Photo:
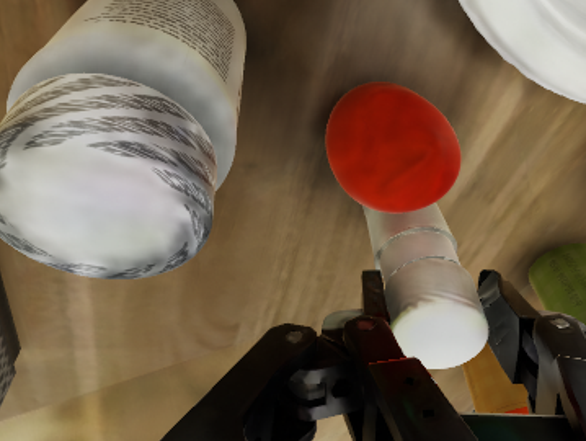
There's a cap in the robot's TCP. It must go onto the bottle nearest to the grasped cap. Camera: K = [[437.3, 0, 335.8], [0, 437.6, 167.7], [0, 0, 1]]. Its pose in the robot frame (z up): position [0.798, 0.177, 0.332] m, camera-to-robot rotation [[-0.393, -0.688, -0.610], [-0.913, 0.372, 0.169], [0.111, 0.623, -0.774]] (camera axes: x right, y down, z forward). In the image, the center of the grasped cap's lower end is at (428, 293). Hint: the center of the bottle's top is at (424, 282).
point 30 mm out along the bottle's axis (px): (449, 359)
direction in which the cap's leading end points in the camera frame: [0.01, -0.49, 0.87]
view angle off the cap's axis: 46.3°
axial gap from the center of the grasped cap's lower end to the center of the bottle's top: 5.9 mm
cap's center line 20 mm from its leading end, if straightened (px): (445, 345)
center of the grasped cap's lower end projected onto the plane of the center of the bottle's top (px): (424, 279)

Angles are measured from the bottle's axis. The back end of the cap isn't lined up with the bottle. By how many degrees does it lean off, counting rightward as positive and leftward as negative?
-3.4°

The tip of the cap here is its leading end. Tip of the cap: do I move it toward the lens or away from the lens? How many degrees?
Toward the lens, 11.1°

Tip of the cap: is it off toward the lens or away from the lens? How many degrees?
Away from the lens, 11.1°

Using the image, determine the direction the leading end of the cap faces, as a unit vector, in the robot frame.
[-0.20, -0.04, -0.98]

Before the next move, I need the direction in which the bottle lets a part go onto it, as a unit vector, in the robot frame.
[0.00, 0.00, -1.00]

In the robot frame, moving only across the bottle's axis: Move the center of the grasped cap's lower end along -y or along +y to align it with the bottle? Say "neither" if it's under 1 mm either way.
neither

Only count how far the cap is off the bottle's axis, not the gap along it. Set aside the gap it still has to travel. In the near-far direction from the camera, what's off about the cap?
It's too near the camera.
